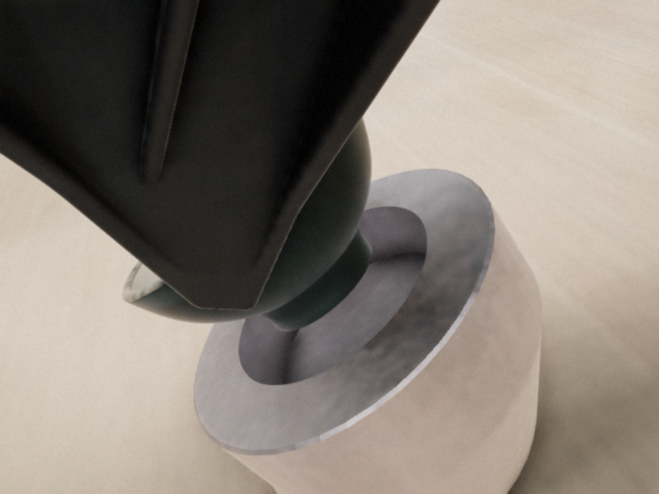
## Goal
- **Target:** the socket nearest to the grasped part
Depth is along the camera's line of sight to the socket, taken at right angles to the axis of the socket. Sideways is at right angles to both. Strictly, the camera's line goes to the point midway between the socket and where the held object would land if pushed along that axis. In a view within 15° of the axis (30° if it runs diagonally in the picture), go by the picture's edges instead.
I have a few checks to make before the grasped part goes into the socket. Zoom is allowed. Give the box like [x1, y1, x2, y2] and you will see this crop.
[130, 110, 510, 490]
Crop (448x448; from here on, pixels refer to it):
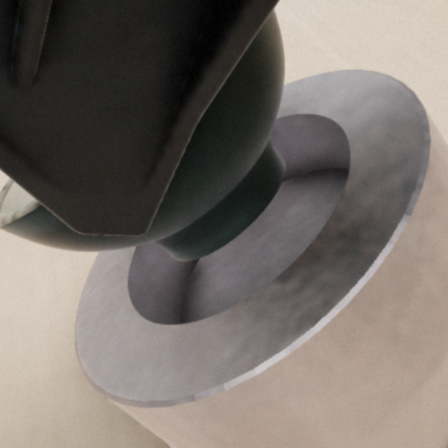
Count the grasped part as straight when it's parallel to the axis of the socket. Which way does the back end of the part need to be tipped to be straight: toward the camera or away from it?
The back end needs to be tipped toward the camera.
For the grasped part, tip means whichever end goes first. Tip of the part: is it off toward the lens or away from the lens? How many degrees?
Toward the lens, 6°
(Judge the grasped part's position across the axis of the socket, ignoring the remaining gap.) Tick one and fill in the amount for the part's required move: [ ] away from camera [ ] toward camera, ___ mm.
Away from camera, 5.4 mm
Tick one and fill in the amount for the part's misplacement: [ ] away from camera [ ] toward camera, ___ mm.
Toward camera, 5.4 mm
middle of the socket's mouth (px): [230, 207]
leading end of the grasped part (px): [225, 204]
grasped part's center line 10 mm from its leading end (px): [197, 173]
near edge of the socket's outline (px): [286, 269]
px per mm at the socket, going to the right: 4.1
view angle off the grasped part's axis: 67°
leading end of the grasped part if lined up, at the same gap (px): [219, 194]
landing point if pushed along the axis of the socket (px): [237, 217]
